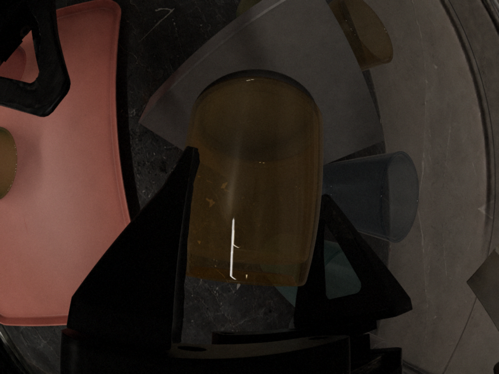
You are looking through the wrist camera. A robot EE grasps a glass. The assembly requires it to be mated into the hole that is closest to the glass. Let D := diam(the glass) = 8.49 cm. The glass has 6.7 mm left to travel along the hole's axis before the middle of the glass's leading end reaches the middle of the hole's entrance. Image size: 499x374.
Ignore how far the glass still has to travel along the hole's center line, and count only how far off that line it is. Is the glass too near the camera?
Yes
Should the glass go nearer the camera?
No
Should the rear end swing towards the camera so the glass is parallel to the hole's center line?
Yes
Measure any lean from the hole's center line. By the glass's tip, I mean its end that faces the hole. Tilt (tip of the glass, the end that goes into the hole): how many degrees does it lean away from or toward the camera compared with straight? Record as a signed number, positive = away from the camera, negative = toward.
-7°
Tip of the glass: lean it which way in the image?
Left
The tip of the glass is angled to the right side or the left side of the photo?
It is angled to the right side.
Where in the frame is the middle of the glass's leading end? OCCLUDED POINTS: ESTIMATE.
(256, 128)
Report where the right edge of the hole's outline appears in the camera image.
(317, 124)
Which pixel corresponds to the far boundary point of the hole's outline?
(256, 164)
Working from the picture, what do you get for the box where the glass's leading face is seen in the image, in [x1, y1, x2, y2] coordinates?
[190, 74, 323, 161]
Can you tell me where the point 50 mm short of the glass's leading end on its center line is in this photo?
(249, 201)
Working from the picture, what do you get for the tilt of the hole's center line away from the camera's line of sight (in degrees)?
42°
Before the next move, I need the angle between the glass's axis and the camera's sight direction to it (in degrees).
50°
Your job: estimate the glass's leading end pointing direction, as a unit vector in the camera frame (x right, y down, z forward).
[0.08, -0.91, 0.41]
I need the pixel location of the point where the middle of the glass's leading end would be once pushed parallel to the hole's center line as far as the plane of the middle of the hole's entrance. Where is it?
(255, 121)
